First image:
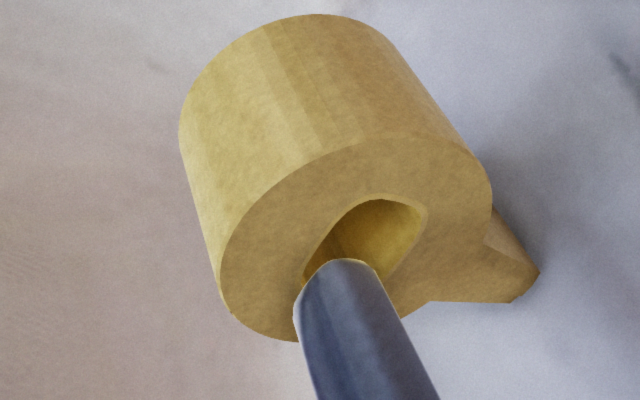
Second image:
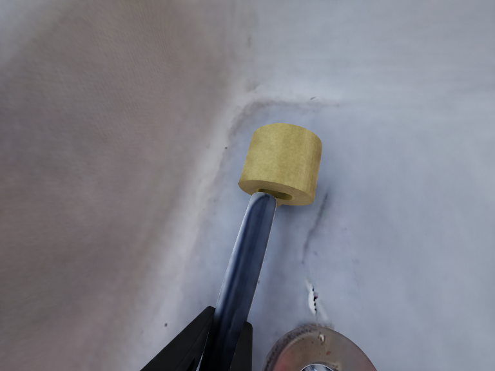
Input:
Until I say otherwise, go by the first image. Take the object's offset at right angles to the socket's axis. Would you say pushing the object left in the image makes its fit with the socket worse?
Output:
Yes
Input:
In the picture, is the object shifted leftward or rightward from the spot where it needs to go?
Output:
It's shifted leftward.
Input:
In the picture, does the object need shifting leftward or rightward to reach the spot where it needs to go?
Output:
It needs shifting rightward.
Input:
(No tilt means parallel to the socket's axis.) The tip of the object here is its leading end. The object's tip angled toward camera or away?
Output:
toward
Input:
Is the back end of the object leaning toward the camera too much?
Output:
No
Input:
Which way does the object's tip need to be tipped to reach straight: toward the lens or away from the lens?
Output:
Away from the lens, by 4°.
